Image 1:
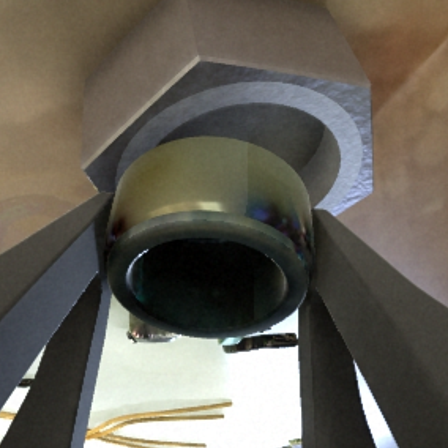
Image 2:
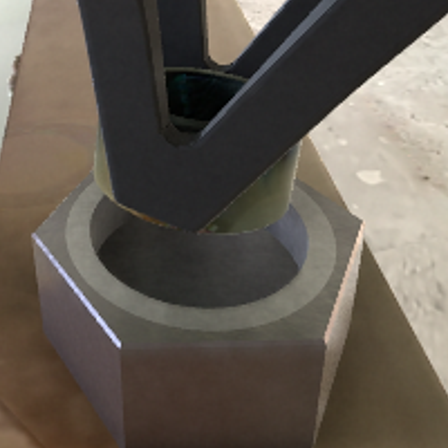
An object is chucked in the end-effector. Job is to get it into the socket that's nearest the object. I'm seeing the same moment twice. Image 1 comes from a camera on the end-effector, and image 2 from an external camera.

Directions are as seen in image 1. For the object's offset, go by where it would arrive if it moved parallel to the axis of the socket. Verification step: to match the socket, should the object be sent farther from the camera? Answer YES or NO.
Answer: NO
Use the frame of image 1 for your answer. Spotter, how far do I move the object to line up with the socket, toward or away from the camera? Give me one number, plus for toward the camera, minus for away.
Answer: +1 mm
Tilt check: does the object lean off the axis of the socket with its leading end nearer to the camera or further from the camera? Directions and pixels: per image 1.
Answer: Further
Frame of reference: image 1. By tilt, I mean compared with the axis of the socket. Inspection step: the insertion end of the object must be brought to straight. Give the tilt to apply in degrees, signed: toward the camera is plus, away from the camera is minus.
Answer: 8°
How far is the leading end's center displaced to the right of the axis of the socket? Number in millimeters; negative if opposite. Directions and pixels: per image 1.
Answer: -6
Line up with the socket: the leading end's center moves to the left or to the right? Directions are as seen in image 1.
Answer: Right
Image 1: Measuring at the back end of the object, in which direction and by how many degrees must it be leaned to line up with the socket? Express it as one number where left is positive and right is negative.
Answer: -10°
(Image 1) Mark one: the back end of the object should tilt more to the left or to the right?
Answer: right
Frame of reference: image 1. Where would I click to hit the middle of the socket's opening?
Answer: (242, 181)
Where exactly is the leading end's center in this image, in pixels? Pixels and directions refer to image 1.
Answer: (212, 209)
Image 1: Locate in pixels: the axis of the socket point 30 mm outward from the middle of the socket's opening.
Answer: (275, 328)
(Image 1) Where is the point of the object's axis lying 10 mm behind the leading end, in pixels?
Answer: (209, 252)
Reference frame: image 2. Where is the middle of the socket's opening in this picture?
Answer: (195, 226)
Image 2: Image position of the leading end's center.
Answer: (188, 185)
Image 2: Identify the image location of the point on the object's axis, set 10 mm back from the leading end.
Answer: (195, 135)
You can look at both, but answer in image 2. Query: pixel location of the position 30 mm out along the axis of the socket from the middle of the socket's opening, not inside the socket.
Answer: (197, 78)
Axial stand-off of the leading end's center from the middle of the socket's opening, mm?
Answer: 4 mm
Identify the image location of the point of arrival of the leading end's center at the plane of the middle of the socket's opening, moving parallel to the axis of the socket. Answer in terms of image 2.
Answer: (188, 203)
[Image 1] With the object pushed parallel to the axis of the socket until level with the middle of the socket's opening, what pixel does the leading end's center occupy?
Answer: (209, 191)
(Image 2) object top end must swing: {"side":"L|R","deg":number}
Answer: {"side":"L","deg":7}
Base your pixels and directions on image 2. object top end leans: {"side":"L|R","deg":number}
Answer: {"side":"R","deg":7}
